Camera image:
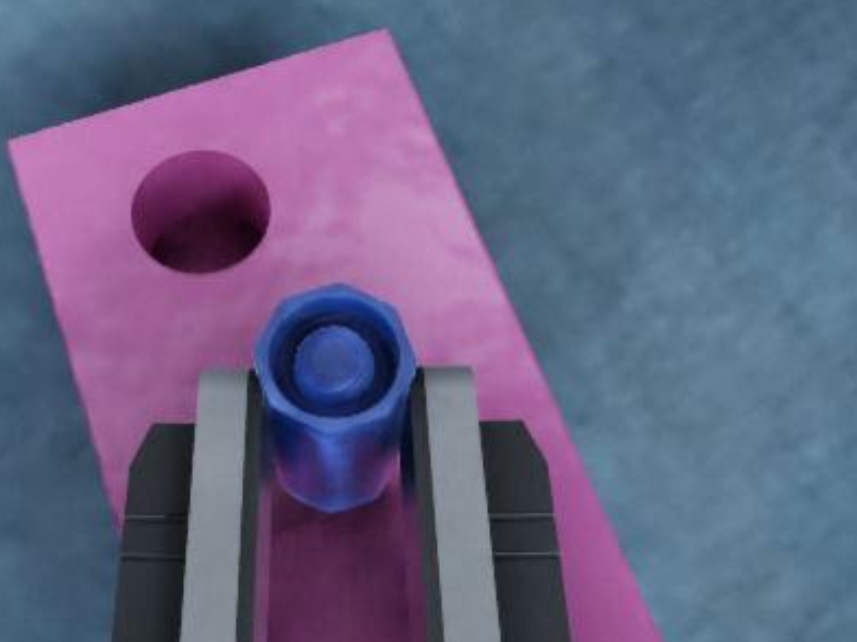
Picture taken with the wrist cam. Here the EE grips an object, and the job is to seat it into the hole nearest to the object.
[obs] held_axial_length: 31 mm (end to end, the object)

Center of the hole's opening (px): (286, 452)
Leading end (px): (334, 451)
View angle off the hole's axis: 17°
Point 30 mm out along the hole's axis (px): (280, 370)
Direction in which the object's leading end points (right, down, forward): [0.05, 0.41, 0.91]
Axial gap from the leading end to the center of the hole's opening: 9.8 mm
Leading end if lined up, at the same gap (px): (284, 428)
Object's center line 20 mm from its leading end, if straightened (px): (336, 395)
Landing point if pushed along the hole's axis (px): (333, 474)
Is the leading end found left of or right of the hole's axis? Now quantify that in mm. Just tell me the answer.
6.1 mm right
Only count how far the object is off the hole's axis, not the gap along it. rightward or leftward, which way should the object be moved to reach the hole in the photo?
leftward
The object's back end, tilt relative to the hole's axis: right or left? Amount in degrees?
1° left
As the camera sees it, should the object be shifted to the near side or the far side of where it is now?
the far side
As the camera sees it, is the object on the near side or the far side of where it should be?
the near side
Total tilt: 1°
